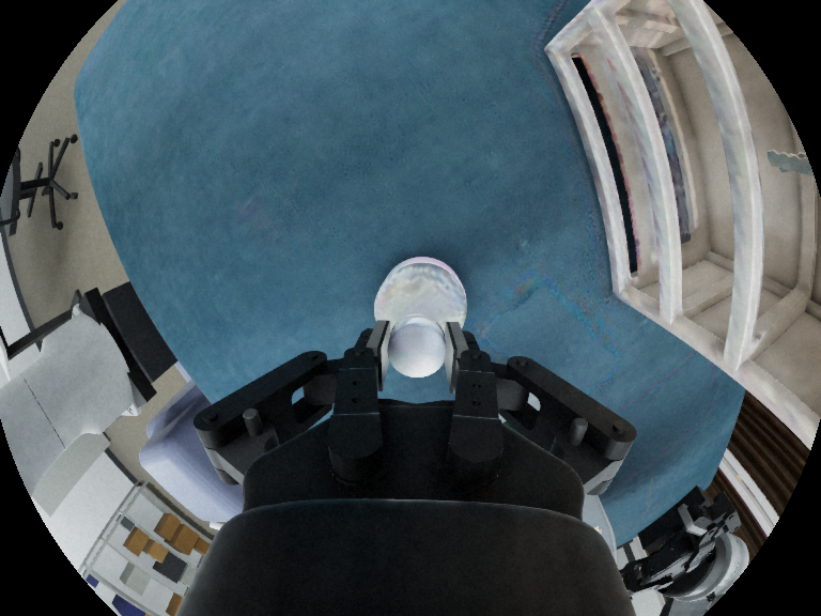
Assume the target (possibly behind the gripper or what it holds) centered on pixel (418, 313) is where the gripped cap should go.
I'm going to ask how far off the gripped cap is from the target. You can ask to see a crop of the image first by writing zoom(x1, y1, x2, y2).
zoom(340, 250, 490, 400)
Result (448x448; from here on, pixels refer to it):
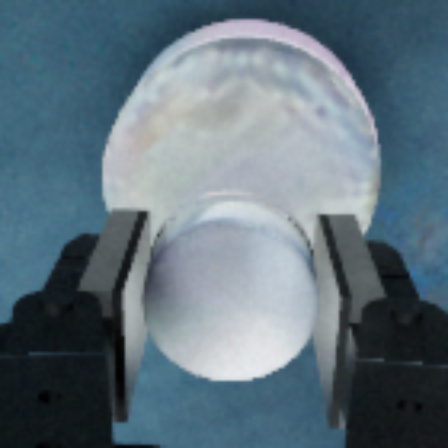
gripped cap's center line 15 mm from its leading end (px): [230, 297]
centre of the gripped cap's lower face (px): [232, 263]
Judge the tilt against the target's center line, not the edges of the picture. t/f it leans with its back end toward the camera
true
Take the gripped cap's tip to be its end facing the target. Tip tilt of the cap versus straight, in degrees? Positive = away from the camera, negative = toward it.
+5°
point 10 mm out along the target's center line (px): [235, 209]
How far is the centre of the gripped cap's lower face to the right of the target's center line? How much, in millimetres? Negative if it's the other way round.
-0.3
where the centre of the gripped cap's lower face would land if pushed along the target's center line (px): [234, 208]
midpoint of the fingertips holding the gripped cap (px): [231, 276]
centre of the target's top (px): [236, 190]
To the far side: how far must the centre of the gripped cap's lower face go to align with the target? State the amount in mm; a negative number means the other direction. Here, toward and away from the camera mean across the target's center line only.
-4.2
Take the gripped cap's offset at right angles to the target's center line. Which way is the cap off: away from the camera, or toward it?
away
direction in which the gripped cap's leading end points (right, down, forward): [0.04, -0.28, 0.96]
